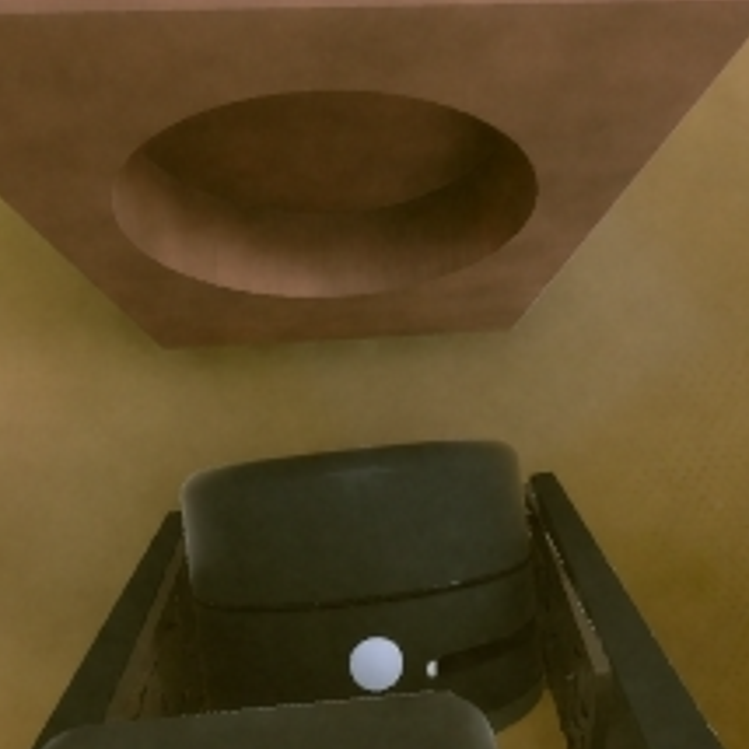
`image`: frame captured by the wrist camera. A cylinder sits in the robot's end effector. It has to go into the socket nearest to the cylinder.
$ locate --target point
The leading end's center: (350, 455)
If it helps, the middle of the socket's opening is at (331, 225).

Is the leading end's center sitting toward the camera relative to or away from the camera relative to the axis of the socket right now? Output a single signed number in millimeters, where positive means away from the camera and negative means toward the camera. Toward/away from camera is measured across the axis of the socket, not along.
20

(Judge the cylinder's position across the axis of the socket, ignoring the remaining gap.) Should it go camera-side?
Yes.

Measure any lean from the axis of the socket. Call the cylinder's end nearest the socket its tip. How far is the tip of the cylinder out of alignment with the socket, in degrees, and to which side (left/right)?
2 degrees, left

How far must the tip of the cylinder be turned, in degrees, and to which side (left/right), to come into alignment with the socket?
2 degrees, right

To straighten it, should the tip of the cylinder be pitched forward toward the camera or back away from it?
The tip should be pitched back away from the camera.

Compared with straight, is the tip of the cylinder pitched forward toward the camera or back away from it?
The tip is pitched forward toward the camera.

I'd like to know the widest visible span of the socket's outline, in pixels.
425 px

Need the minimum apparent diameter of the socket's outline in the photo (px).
207 px

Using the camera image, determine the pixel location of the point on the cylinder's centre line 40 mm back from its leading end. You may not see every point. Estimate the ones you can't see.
(377, 689)

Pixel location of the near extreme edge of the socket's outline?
(321, 90)

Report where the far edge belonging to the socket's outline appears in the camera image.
(337, 296)

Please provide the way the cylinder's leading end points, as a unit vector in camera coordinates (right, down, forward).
[-0.11, -0.99, -0.03]

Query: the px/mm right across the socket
7.2

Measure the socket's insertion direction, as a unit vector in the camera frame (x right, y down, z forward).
[-0.07, -1.00, 0.04]

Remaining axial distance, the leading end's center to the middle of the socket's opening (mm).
30 mm

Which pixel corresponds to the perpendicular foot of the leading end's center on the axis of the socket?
(347, 439)

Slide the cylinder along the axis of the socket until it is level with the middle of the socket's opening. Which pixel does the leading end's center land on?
(338, 280)
